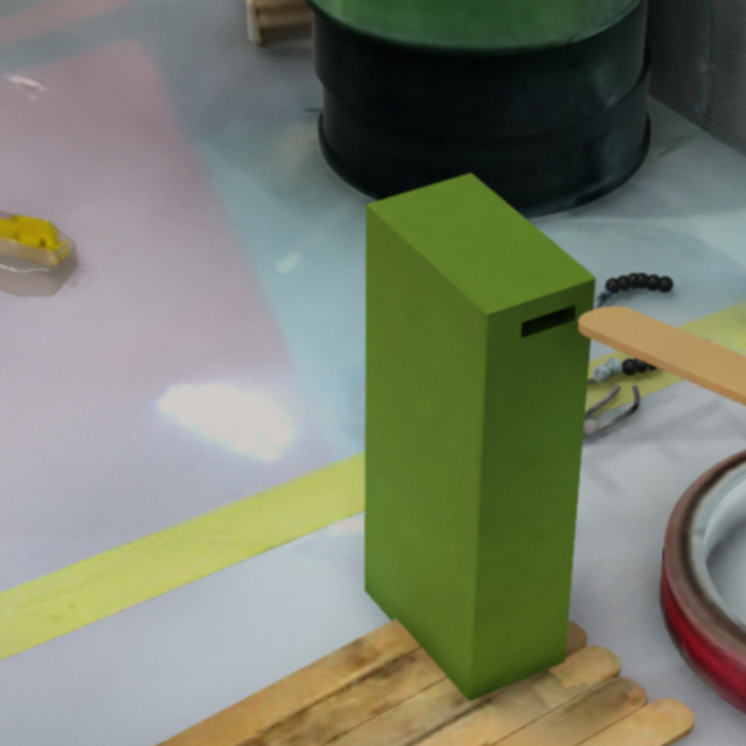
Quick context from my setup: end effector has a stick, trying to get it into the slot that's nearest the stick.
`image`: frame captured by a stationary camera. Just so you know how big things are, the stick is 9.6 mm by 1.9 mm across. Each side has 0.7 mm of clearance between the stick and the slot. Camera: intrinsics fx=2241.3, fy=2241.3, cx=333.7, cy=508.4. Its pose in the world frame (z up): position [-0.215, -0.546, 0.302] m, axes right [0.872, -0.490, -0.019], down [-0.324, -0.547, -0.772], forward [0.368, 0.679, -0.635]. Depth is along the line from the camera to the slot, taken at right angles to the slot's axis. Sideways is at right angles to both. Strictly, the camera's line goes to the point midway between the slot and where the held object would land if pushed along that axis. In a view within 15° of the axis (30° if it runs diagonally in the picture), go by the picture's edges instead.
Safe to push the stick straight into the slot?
Not yet. Tilt the stick's rear end 12° down in the image and 7° away from the camera, pivoting on its leading end. Move the stick 5.4 mm down in the image and 8.1 mm away from the camera. Then guide it straight in.
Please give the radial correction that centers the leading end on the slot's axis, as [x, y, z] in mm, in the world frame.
[1.2, 0.0, -9.6]
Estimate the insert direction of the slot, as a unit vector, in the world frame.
[0.00, 1.00, 0.00]
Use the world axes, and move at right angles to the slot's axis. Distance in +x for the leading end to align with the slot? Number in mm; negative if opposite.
+1.2
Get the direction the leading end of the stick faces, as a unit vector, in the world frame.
[-0.07, 0.97, -0.23]
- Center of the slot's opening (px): (548, 321)
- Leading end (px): (591, 315)
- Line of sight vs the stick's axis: 43°
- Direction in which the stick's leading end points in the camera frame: [-0.54, -0.33, 0.78]
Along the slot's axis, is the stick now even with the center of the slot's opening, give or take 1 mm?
No
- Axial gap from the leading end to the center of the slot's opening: 13.6 mm
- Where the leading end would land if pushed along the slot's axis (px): (545, 275)
